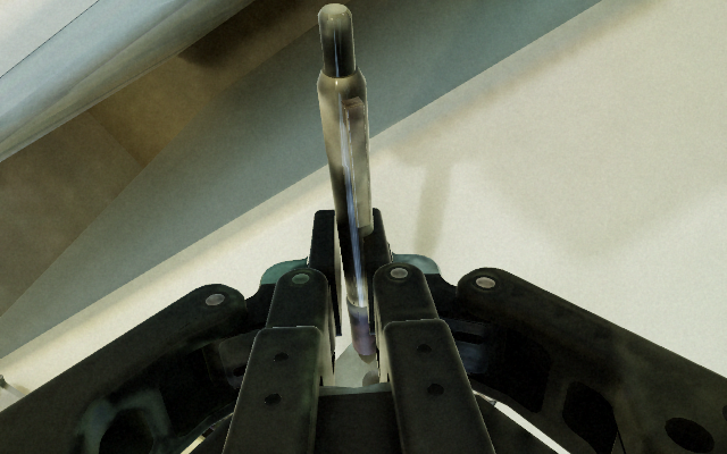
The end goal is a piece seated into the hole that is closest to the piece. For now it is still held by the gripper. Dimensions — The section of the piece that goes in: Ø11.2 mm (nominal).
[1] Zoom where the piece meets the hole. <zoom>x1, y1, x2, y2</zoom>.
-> <zoom>310, 310, 430, 430</zoom>
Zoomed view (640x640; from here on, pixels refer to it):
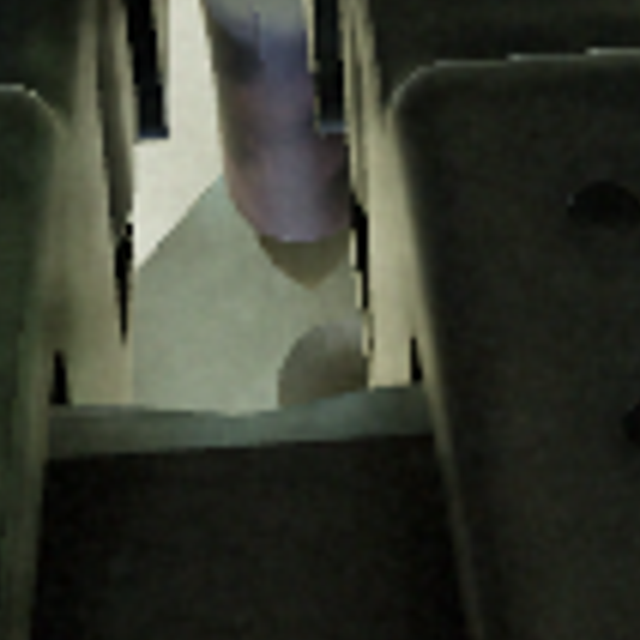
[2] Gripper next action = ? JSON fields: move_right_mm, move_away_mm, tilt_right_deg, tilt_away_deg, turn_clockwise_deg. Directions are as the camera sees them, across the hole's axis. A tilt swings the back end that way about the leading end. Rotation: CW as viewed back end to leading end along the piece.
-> {"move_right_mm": 0.7, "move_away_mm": -1.7, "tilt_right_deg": -5, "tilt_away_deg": 0, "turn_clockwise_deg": 0}
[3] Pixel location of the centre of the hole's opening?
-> (348, 386)
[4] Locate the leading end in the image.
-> (309, 273)
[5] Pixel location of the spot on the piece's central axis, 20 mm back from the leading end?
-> (298, 145)
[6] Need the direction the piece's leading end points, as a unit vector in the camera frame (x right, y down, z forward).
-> [0.05, 0.67, 0.74]
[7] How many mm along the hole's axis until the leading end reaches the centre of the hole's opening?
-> 17.9 mm
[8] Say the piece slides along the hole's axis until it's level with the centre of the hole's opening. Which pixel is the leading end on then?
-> (335, 369)
